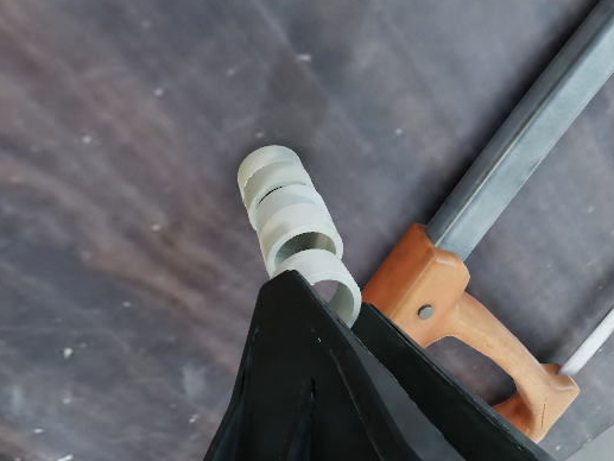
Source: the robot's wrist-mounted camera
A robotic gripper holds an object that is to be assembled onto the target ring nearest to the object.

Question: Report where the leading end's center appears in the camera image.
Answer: [306, 286]
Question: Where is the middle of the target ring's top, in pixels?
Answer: [305, 258]
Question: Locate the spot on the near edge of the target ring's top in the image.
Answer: [295, 229]
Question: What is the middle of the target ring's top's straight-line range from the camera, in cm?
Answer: 16.0 cm
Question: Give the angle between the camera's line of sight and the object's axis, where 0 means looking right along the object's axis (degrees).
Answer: 40 degrees
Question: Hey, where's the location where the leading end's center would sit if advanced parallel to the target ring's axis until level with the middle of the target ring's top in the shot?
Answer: [297, 260]
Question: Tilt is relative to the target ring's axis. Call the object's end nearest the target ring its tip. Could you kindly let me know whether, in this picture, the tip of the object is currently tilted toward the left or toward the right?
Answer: The tip is tilted toward the left.
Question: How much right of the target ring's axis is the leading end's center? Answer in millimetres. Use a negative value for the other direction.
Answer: -2.1
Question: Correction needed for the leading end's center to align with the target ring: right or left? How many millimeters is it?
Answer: right, 2.1 mm
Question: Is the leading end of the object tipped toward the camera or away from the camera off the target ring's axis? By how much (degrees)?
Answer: away, 7 degrees
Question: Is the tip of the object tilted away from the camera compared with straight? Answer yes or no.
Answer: yes
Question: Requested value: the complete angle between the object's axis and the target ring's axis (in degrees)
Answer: 9 degrees
